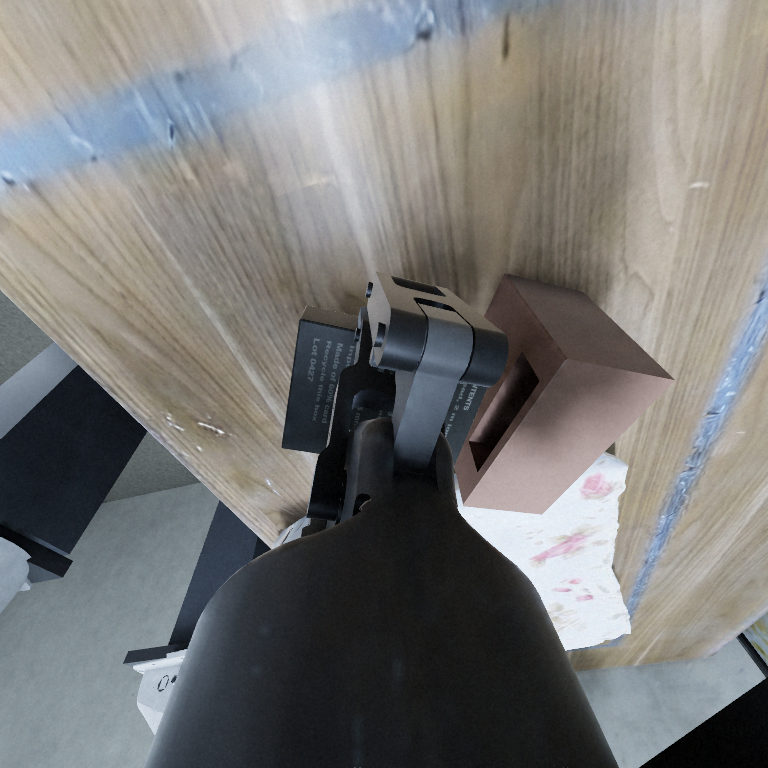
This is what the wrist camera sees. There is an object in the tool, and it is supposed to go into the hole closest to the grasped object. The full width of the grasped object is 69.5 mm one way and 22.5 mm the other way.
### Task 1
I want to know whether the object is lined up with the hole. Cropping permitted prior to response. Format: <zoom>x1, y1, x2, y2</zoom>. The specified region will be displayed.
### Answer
<zoom>210, 300, 600, 690</zoom>
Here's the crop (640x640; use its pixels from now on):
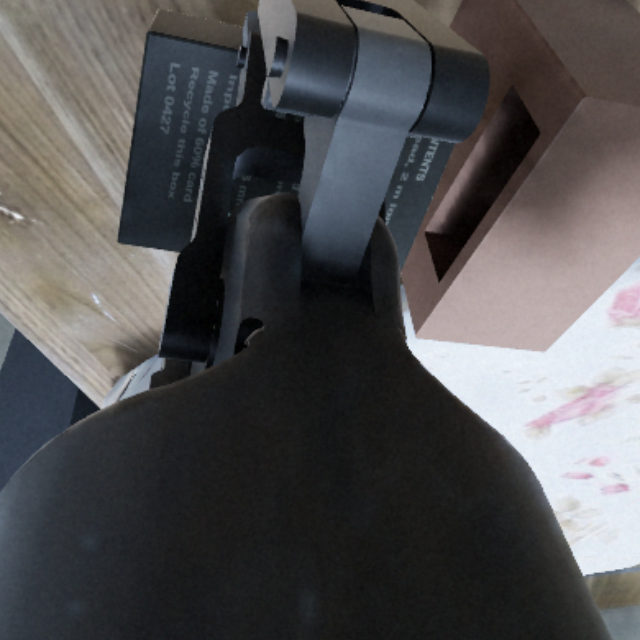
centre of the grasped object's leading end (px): [422, 181]
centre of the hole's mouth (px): [473, 190]
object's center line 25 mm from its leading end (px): [349, 168]
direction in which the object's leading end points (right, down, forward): [0.97, 0.18, 0.16]
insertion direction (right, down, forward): [0.97, 0.16, 0.18]
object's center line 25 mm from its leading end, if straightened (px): [349, 170]
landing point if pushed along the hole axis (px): [476, 190]

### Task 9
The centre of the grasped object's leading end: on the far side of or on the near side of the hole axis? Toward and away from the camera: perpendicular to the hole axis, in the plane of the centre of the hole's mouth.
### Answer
near side

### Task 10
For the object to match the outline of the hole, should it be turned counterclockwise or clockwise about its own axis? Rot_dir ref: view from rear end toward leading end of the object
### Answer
clockwise

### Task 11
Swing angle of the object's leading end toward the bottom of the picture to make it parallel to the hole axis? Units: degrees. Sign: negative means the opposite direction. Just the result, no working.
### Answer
-1
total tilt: 2°
